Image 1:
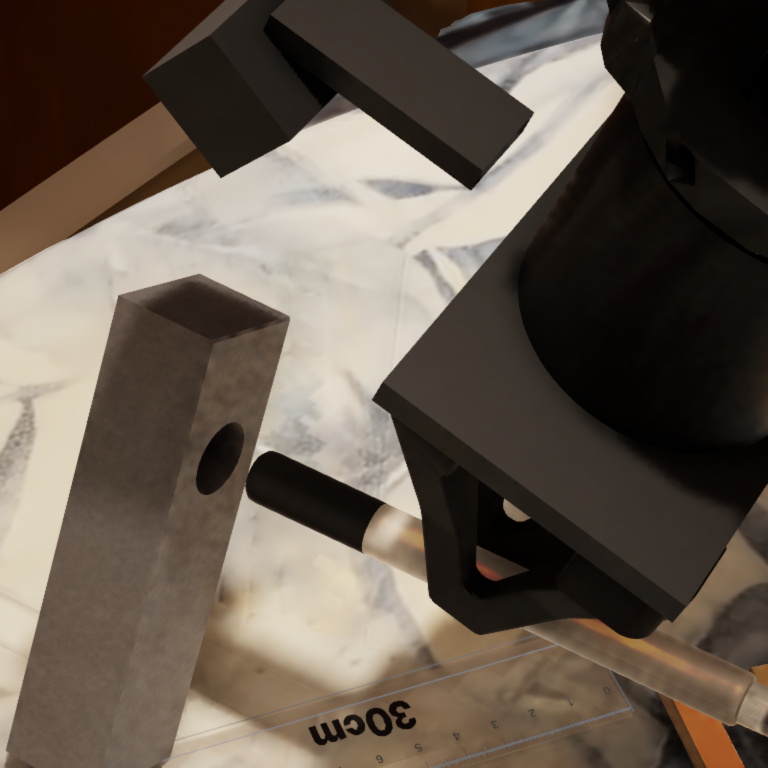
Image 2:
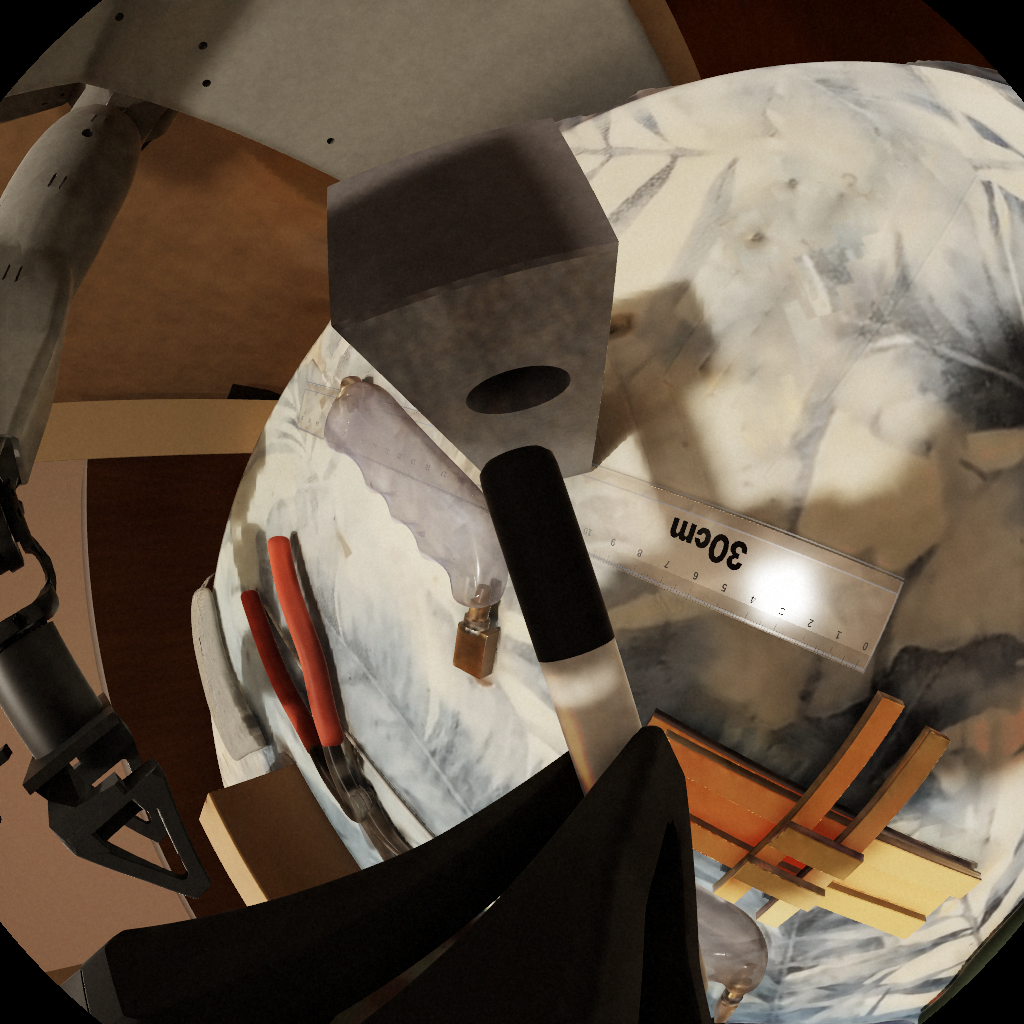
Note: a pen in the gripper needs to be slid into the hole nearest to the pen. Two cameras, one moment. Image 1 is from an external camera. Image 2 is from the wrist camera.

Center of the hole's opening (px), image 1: (220, 458)
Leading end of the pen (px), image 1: (256, 473)
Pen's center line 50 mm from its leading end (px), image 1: (454, 565)
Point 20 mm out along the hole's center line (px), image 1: (292, 495)
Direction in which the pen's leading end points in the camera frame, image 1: [-0.86, -0.39, 0.32]
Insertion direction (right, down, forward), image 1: [-0.83, -0.40, 0.40]
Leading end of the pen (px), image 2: (513, 458)
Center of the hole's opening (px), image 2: (518, 391)
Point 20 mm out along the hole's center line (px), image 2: (548, 507)
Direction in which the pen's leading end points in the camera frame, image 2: [-0.31, -0.94, 0.15]
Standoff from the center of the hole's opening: 12 mm
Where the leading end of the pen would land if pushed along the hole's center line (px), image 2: (497, 391)
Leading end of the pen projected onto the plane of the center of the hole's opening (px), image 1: (215, 451)
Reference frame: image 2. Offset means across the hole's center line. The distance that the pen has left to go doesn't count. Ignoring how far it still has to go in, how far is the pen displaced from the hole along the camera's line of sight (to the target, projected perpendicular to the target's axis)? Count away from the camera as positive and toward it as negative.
-2 mm
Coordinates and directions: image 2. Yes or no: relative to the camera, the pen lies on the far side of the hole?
No
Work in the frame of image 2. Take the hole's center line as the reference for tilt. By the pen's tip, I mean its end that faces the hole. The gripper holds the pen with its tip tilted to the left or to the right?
The tip is tilted to the left.
